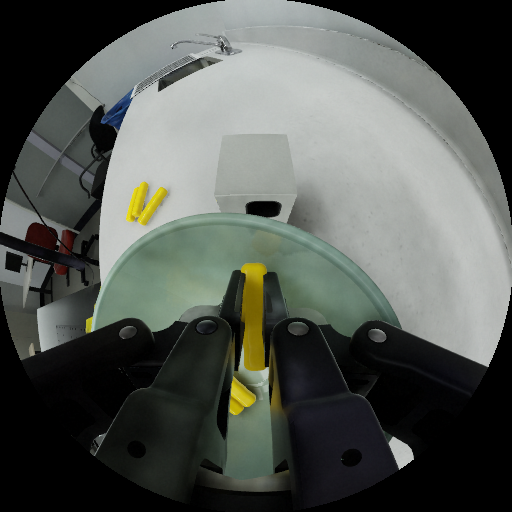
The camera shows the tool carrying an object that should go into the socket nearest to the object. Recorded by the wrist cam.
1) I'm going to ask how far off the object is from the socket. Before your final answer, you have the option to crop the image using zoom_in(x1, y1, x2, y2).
zoom_in(80, 140, 320, 380)
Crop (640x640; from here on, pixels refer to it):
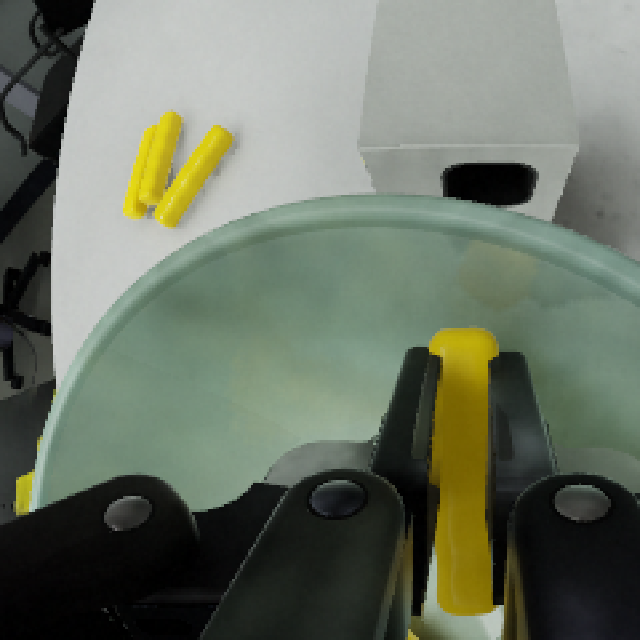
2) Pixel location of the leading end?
x=463, y=328
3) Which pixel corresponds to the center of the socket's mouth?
x=488, y=186
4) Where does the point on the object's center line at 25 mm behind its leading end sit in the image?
x=466, y=471
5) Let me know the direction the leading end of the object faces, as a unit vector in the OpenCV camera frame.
[-0.02, -1.00, 0.07]
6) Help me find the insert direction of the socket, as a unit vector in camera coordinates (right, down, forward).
[-0.02, -0.97, 0.23]
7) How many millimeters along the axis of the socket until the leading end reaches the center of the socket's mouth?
29.8 mm
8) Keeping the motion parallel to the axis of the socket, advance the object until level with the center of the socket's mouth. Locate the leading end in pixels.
x=461, y=173
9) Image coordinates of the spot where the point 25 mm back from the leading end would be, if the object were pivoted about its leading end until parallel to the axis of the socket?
x=465, y=476
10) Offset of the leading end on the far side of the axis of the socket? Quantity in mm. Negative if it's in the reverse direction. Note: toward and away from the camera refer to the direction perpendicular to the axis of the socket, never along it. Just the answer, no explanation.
-5.5
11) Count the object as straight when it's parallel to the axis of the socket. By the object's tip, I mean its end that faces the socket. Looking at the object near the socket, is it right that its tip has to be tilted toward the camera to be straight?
No
